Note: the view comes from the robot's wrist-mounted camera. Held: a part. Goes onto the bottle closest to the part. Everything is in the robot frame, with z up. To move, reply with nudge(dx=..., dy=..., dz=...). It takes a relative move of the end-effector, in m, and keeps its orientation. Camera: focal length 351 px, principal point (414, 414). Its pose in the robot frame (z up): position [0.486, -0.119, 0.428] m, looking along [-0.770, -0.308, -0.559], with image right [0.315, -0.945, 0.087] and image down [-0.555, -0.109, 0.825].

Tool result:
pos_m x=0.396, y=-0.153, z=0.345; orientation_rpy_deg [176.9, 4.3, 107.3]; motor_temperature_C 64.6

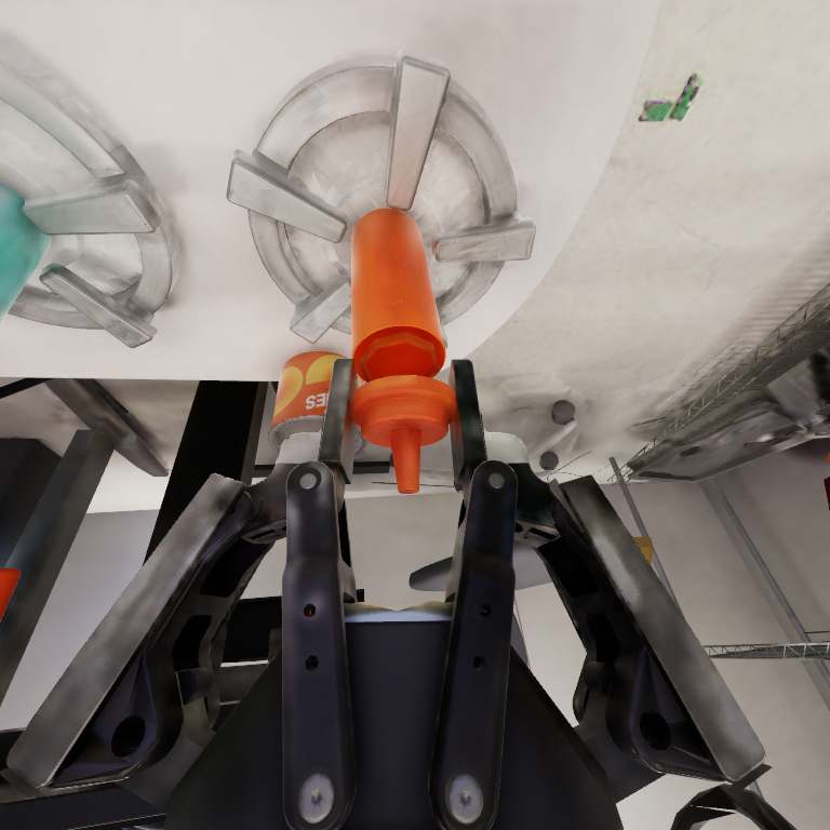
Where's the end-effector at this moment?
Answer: x=0.396, y=-0.153, z=0.345

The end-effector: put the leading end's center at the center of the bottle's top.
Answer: nudge(dx=-0.003, dy=-0.001, dz=-0.017)

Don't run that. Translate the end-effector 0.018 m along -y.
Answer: nudge(dx=0.000, dy=-0.018, dz=0.000)

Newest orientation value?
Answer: [176.9, 4.3, 107.3]
